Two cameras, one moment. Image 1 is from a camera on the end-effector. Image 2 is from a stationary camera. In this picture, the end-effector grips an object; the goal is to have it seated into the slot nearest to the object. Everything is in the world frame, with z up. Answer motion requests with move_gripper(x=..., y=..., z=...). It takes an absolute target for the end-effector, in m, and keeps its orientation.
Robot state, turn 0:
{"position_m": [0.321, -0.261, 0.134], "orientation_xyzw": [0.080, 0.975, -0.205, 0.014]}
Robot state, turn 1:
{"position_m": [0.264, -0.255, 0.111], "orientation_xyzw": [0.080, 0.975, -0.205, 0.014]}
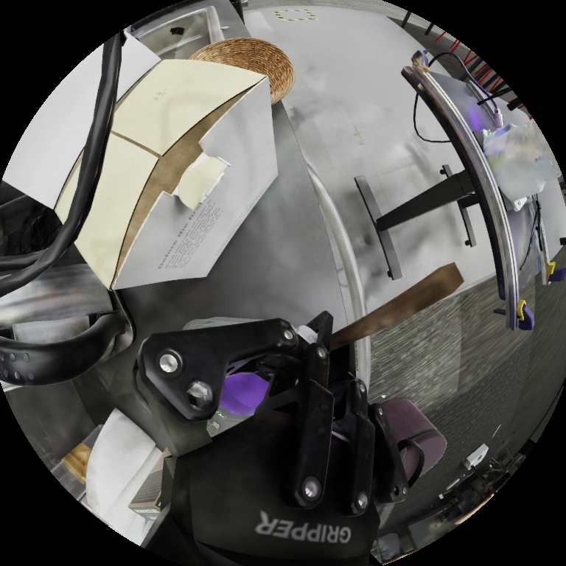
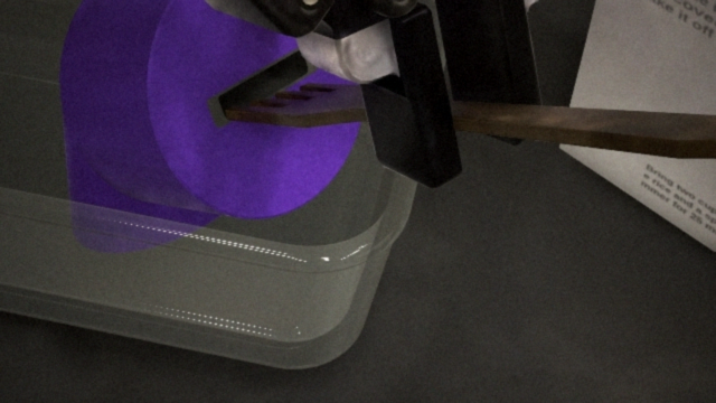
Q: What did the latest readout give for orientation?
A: [0.080, 0.975, -0.205, 0.014]
